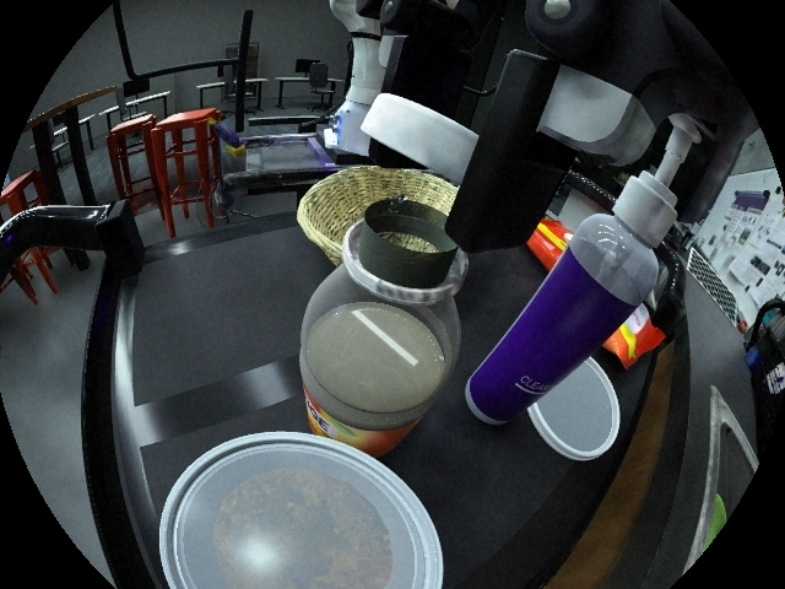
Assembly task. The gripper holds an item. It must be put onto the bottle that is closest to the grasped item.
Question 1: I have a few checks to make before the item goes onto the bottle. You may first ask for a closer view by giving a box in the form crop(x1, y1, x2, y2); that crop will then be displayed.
crop(220, 90, 540, 410)
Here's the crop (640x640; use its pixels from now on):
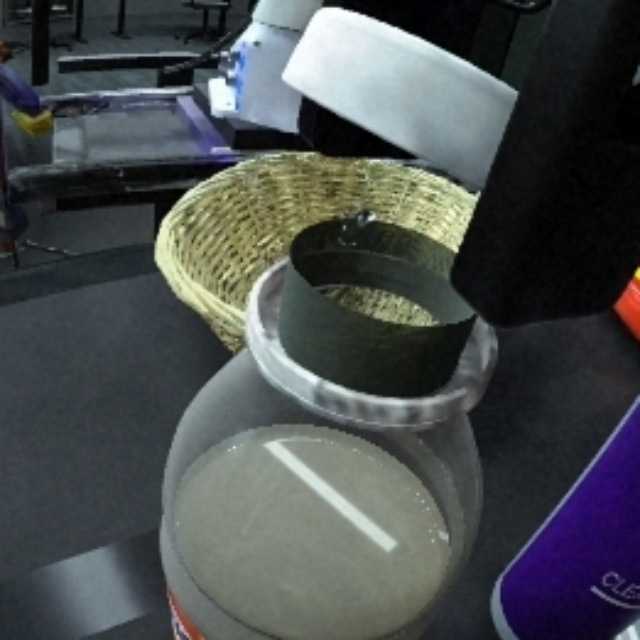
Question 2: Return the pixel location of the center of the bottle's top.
(380, 312)
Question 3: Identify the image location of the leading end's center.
(423, 143)
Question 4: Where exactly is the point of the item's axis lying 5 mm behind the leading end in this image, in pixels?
(444, 106)
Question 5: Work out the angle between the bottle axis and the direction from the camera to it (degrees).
57 degrees
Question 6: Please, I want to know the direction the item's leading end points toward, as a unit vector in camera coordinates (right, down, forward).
[-0.43, 0.73, 0.53]
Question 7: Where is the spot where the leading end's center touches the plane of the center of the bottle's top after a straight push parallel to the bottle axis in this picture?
(374, 312)
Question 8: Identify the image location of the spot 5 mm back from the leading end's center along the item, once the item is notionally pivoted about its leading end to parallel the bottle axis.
(435, 103)
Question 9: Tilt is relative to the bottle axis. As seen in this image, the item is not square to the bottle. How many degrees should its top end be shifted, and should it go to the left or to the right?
12 degrees, to the left
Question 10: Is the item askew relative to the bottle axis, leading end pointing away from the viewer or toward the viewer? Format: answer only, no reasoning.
Toward
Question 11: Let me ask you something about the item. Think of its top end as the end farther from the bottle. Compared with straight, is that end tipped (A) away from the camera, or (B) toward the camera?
A
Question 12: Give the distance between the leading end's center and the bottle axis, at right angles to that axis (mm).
0.8 mm
